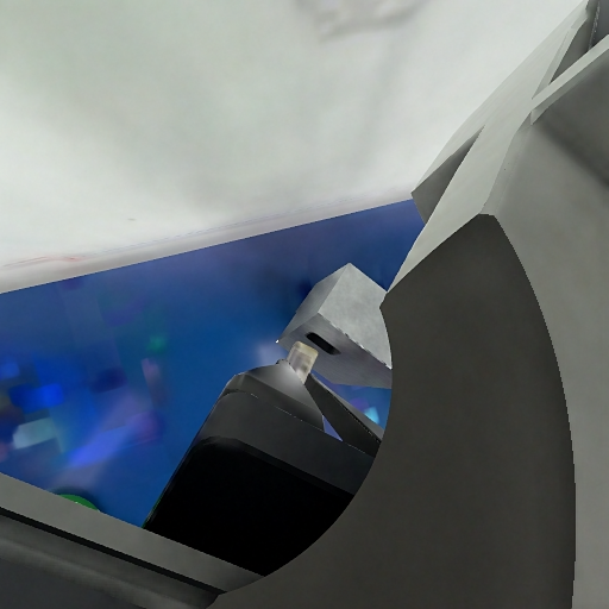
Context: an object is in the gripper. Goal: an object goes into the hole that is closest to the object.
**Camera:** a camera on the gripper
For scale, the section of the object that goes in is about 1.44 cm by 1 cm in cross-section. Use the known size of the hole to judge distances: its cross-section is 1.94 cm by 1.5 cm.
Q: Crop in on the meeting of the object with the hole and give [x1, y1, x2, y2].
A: [280, 270, 400, 390]
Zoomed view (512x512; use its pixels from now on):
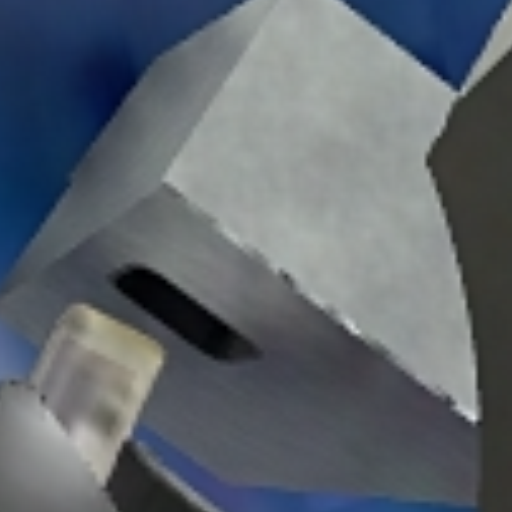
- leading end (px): [115, 325]
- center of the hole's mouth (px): [181, 315]
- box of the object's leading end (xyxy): [62, 293, 173, 356]
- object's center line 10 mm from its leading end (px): [83, 396]
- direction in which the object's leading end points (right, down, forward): [0.42, -0.81, 0.42]
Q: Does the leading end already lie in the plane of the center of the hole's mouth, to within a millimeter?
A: no
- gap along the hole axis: 0.006 m
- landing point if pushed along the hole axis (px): [140, 286]
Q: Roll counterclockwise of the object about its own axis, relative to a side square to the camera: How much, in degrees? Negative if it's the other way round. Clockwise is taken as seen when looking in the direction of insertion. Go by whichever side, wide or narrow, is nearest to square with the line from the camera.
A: -7
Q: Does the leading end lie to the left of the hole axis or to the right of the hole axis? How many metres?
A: left, 0.007 m
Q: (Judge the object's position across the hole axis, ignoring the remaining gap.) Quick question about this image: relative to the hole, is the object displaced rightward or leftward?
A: It's displaced leftward.
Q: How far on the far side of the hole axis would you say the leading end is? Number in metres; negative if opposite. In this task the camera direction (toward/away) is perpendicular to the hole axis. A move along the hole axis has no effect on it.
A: -0.001
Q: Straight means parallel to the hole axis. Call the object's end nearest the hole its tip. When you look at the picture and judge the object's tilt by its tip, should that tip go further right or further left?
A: The tip should go further right.
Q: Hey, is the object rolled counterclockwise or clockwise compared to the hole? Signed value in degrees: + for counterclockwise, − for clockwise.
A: 7
